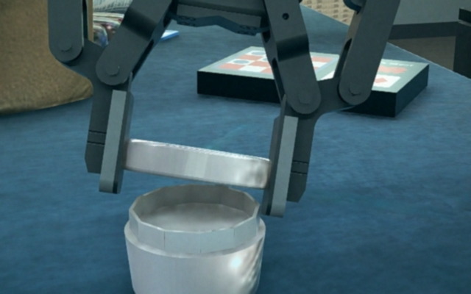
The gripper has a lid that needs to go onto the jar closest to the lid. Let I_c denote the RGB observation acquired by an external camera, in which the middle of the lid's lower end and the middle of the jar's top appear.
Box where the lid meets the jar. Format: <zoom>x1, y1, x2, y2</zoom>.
<zoom>80, 24, 350, 294</zoom>
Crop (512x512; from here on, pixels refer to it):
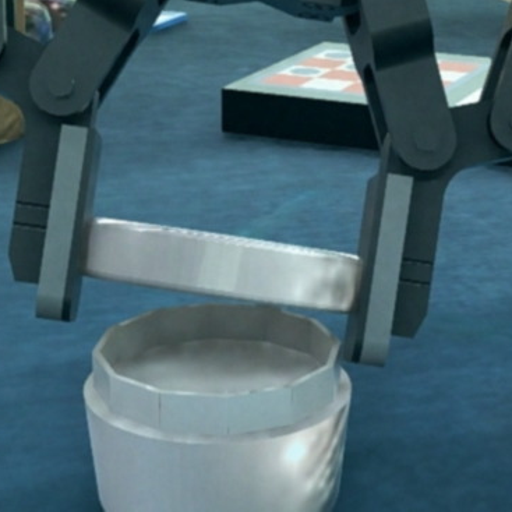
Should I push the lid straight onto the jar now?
No. Tilt the lid's upper end 9.1 deg left and 19.0 deg to the near side, pivoting on its leading end. Then push it straight on.
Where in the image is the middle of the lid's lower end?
[216, 294]
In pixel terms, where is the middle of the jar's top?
[217, 346]
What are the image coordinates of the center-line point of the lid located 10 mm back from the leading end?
[223, 244]
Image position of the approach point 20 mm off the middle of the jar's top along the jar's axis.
[216, 252]
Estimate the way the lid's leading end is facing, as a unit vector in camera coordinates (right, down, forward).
[-0.14, 0.99, -0.02]
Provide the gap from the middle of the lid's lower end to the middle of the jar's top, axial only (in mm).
11.3 mm
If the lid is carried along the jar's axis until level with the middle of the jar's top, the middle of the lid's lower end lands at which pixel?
[217, 346]
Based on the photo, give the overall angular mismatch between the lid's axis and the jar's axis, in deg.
21.0 deg
